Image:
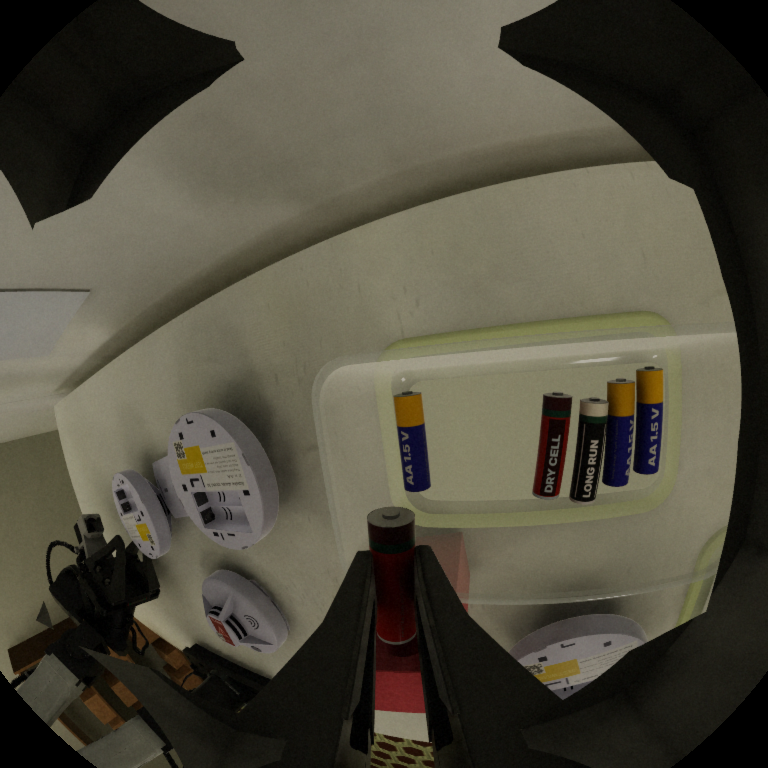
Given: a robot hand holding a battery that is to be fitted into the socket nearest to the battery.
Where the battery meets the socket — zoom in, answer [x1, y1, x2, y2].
[280, 530, 460, 710]
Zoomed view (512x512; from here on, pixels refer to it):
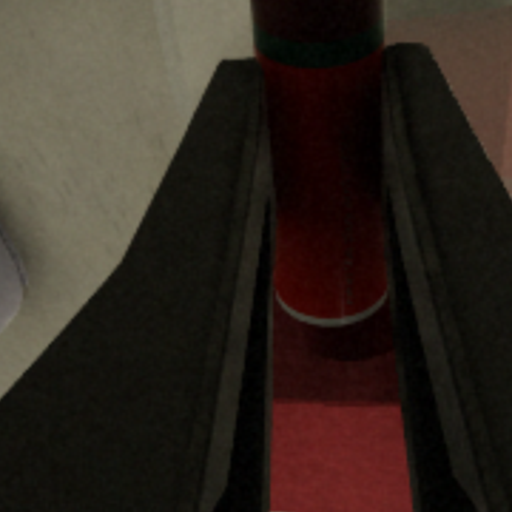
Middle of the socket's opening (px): (360, 316)
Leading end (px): (332, 288)
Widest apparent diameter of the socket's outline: 128 px
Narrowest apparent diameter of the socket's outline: 84 px
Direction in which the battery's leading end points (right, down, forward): [0.05, 1.00, 0.06]
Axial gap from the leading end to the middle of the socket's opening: 9.2 mm
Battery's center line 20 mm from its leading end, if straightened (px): (293, 176)
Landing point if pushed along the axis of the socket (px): (348, 332)
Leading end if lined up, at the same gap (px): (344, 271)

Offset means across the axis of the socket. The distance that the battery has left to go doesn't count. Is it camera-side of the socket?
Yes.

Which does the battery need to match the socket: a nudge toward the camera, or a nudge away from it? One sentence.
It needs a nudge away from the camera.

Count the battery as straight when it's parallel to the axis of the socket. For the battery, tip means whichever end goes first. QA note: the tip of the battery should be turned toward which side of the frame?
Right

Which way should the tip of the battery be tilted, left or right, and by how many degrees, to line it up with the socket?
Right, 11 degrees

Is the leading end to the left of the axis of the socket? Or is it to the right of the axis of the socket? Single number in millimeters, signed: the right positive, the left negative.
-2.2

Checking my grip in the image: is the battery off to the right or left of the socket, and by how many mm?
Left, 2.2 mm
